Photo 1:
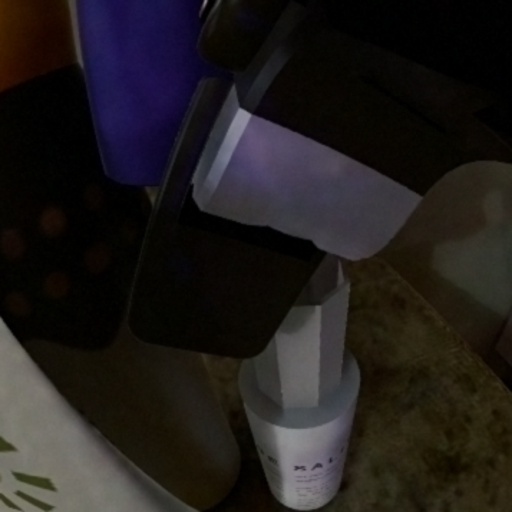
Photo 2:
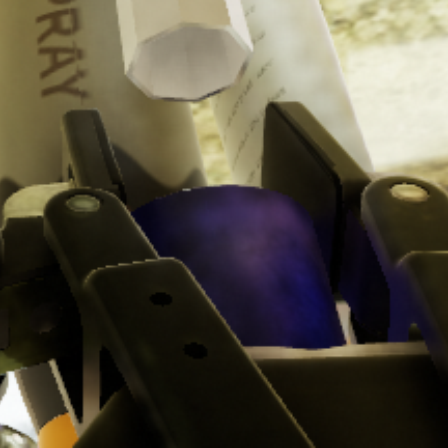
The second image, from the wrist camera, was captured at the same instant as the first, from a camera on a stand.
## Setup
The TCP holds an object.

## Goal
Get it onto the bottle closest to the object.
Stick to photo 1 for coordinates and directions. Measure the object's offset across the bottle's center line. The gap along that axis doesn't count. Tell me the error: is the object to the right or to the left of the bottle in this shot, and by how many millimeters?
To the left, 12.9 millimeters
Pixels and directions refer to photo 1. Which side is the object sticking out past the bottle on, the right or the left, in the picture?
left
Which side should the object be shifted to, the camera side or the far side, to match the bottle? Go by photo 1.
The far side, 1.4 mm.
